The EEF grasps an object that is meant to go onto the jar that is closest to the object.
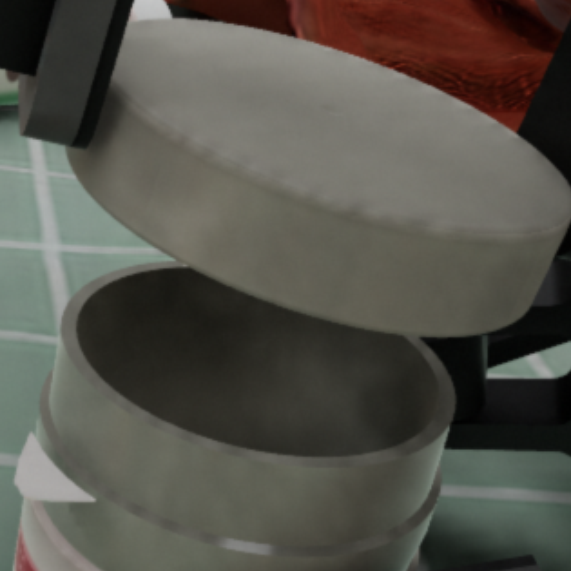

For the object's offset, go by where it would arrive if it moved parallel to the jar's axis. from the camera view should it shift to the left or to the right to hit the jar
to the left
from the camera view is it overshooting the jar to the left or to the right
to the right
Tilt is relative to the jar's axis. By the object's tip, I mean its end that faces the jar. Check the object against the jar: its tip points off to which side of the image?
Left
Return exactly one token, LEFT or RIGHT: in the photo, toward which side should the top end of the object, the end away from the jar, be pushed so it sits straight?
LEFT
